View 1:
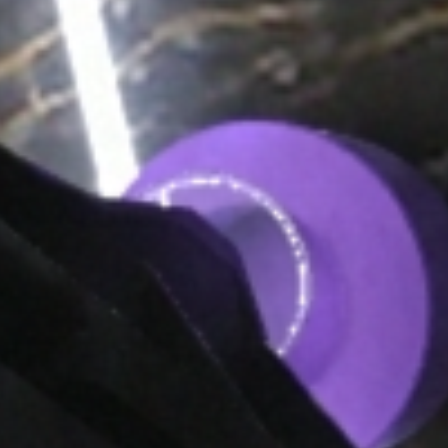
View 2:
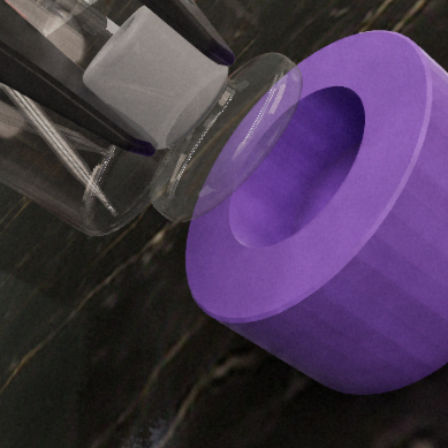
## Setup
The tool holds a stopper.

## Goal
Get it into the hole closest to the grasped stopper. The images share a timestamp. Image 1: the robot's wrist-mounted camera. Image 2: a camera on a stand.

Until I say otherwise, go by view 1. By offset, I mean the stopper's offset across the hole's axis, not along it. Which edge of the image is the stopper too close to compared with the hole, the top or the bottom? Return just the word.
top

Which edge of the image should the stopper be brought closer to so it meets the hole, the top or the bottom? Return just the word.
bottom

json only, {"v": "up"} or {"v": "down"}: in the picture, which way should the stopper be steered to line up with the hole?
{"v": "down"}

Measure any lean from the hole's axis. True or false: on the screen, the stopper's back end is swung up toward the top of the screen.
False

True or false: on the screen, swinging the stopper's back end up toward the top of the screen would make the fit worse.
False

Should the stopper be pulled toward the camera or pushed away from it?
pushed

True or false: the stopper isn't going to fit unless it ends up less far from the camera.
False
